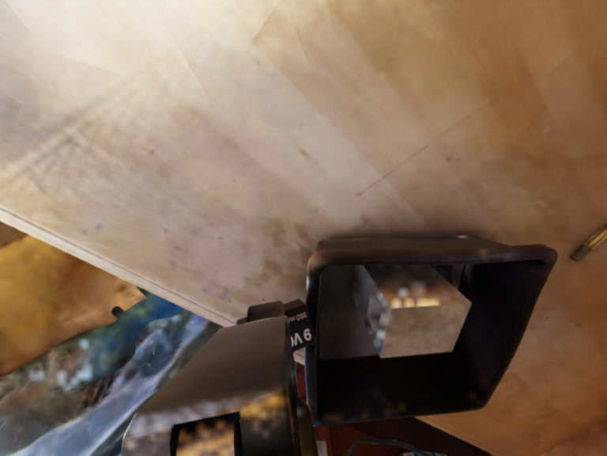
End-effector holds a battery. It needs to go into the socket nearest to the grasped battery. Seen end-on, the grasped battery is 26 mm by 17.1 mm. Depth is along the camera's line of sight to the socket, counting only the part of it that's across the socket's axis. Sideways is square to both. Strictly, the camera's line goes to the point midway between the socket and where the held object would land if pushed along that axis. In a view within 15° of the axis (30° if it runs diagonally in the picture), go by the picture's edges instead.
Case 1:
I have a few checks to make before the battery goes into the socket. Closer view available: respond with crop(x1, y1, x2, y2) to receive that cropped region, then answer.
crop(270, 240, 410, 380)
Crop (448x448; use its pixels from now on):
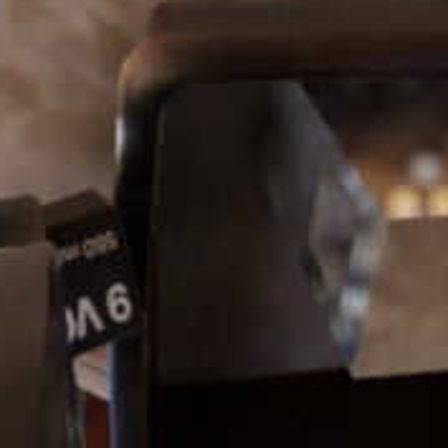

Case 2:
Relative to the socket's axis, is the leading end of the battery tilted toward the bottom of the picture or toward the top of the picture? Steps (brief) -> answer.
Leading end at (120, 254)
10 mm back along its center line: (76, 270)
If it were straight, that would be at (73, 257)
The difference has a component of 13.5 px toward the bottom of the picture
At about 5.22 px/mm, that's 13.5 / 5.22 = 2.6 mm
Its rear end leans asin(2.6 / 10) = 15° that way, so its leading end points toward the top of the picture
Answer: Up

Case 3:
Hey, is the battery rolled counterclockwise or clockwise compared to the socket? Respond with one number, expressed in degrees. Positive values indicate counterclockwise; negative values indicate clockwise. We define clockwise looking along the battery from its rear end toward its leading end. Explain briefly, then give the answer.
Across its leading end, its midline runs from (107, 195) to (134, 312)
Matched to the socket, that would run from (116, 207) to (124, 297)
So it's rolled about 24° counterclockwise
Answer: 24

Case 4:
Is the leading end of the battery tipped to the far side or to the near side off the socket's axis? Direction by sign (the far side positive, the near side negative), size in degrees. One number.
7

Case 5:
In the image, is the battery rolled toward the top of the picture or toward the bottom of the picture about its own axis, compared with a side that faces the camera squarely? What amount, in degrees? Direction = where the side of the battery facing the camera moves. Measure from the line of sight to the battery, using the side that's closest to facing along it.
Down, 24°

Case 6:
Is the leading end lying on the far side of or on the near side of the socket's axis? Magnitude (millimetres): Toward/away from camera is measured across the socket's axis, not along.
Far side, 1.6 mm

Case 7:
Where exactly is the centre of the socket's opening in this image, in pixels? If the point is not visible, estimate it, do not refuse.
(332, 227)

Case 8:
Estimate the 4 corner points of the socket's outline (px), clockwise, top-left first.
(324, 150), (360, 209), (339, 308), (308, 243)

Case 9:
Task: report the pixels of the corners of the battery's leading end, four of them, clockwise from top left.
(95, 184), (120, 206), (148, 330), (121, 296)

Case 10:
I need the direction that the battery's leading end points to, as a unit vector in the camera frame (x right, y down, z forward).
[0.93, -0.22, 0.31]

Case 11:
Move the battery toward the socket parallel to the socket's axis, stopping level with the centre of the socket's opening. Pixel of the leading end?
(331, 239)

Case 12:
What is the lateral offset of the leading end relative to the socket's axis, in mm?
2.7 mm
